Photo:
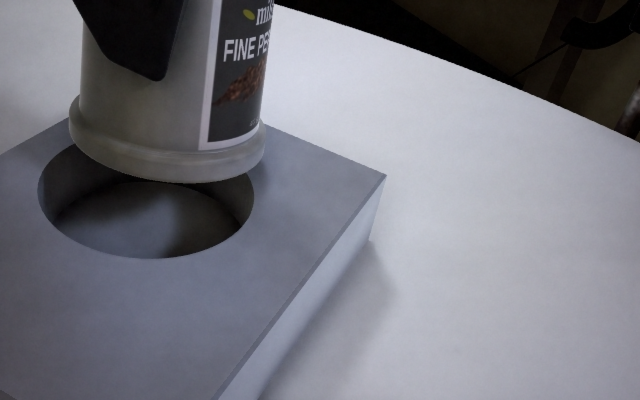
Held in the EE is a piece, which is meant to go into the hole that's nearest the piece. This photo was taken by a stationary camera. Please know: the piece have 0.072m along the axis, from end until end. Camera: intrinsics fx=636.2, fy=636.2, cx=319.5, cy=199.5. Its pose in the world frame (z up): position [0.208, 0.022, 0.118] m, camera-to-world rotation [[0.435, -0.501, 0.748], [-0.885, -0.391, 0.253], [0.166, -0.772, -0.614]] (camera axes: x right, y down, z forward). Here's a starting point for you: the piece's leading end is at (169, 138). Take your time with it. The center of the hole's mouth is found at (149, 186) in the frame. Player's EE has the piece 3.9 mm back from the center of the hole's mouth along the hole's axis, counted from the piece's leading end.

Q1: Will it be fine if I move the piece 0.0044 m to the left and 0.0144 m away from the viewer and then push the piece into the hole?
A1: Not yet. That move goes the wrong way. Swing the piece's top 3 degrees to the left and 8 degrees toward the viewer, pivoting on its bottom. Move the piece 0.0044 m to the left and 0.0144 m toward the viewer. Then push it straight in.

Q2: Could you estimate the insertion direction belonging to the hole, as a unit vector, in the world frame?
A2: [0.00, 0.00, -1.00]

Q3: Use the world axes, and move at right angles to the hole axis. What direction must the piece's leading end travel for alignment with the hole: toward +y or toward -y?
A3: -y

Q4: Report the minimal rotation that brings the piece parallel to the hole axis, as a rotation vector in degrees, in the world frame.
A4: [2, -8, 0]

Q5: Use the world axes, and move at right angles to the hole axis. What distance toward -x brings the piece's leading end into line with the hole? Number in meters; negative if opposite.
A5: +0.0142

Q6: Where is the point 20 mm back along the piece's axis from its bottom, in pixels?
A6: (176, 60)

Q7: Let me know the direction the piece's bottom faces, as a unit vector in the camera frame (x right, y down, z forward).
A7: [-0.20, 0.85, 0.49]

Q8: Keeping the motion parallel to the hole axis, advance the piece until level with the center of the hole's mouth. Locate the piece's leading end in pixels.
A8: (169, 151)

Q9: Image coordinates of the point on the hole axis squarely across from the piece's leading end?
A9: (149, 172)
